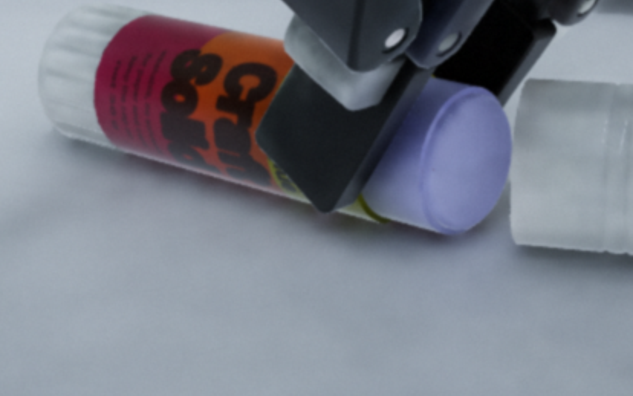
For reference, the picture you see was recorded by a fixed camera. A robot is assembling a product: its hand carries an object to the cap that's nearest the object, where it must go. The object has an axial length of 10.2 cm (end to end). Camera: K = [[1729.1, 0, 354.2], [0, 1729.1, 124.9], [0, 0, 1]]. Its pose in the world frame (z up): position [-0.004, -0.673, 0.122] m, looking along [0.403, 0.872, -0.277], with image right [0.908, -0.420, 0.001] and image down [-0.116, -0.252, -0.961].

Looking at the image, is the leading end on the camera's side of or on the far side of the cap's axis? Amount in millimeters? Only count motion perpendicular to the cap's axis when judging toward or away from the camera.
Far side, 2.0 mm
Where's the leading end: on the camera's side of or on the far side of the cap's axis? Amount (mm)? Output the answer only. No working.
Far side, 2.0 mm
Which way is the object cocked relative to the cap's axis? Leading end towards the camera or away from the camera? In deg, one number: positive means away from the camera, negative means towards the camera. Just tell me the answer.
-25
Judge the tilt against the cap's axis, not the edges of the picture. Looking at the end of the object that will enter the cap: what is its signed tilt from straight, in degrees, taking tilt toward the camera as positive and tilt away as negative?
25°
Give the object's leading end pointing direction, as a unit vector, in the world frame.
[0.42, -0.91, 0.00]
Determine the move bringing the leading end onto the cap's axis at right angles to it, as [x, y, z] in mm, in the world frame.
[-1.0, -1.2, 1.6]
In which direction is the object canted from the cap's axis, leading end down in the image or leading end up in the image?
Down
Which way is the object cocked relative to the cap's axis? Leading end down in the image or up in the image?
Down
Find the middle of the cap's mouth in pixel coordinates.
(522, 161)
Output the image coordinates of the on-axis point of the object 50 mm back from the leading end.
(267, 113)
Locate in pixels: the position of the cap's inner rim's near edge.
(511, 160)
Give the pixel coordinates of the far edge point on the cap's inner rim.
(533, 162)
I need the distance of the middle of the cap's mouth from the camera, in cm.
30.3 cm
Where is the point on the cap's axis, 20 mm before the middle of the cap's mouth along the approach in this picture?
(410, 152)
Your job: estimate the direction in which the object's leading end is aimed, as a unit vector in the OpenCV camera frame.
[0.76, 0.18, -0.62]
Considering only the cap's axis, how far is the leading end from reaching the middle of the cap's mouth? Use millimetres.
8.9 mm
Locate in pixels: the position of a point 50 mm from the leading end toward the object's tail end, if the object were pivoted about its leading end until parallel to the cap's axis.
(205, 143)
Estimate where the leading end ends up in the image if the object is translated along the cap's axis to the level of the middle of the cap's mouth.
(524, 167)
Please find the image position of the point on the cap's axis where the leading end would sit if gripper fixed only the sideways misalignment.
(472, 157)
